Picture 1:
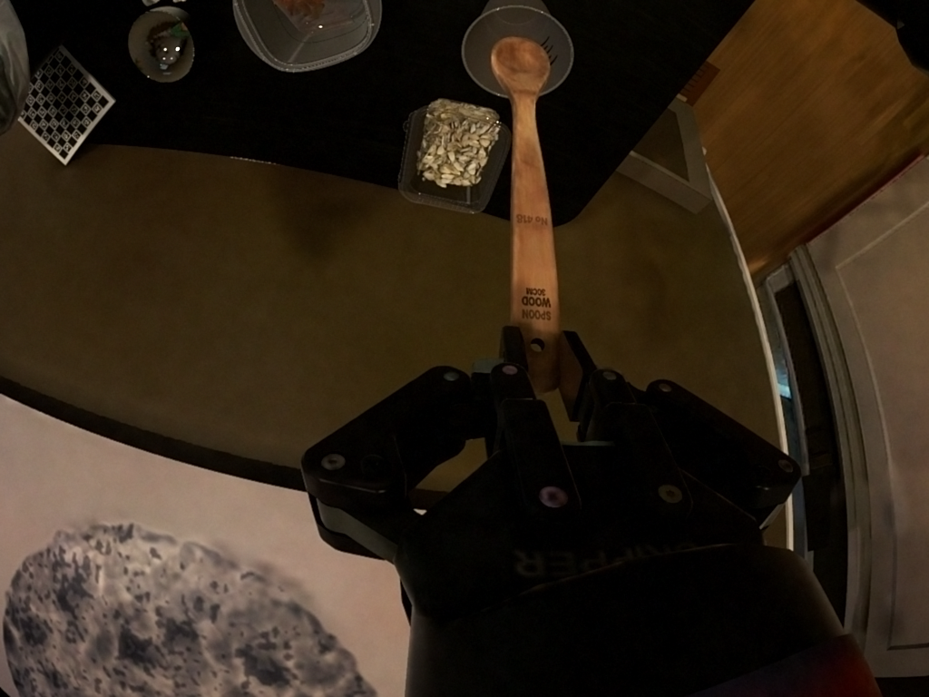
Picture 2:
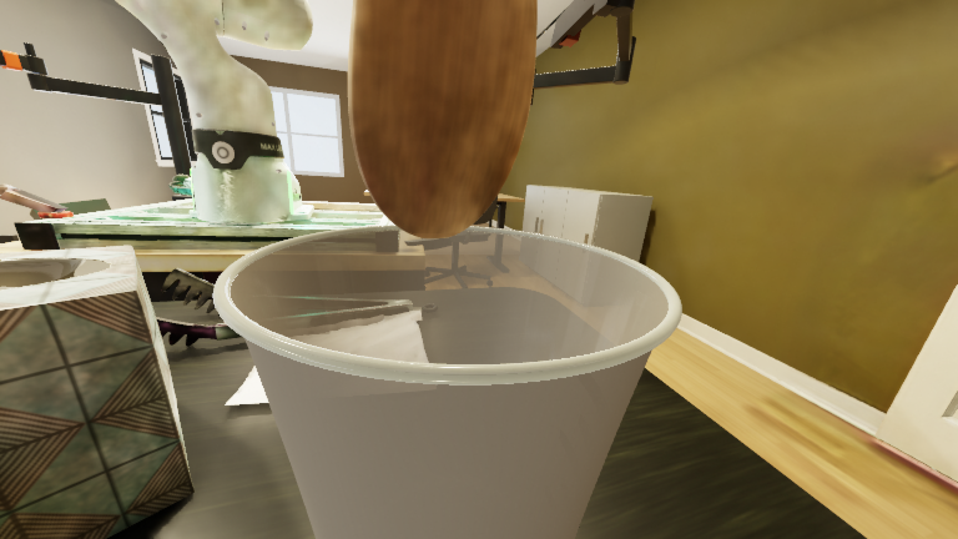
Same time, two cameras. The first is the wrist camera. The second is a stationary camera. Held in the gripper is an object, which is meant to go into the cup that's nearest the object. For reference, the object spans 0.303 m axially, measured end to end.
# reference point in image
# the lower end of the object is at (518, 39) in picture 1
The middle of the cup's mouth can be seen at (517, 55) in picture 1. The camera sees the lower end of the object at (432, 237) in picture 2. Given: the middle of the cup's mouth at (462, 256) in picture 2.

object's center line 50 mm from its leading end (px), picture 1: (520, 65)
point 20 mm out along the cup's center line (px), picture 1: (518, 63)
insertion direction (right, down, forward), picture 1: [0.09, -0.90, 0.42]
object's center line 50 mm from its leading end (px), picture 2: (446, 37)
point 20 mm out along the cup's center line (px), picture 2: (466, 175)
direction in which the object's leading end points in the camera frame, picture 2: [-0.12, 0.94, 0.33]
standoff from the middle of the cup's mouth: 1.7 mm
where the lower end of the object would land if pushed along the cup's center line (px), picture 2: (432, 243)
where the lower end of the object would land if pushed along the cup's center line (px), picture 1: (518, 39)
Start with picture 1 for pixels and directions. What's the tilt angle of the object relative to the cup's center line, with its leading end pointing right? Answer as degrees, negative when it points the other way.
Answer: -1.1
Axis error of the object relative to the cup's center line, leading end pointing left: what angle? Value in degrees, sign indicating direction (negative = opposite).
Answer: 1.1
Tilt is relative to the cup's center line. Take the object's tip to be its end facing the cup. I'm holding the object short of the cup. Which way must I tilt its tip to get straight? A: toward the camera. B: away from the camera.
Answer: B
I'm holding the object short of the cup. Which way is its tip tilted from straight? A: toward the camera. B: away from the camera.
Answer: A
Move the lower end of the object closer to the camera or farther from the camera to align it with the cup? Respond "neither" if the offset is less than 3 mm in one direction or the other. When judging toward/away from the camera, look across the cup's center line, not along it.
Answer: farther
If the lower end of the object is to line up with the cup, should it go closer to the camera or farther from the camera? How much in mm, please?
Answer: farther, 16.1 mm
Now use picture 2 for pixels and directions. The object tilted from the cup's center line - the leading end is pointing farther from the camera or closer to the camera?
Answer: farther
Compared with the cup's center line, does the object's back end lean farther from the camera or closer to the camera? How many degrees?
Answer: closer, 2.4°
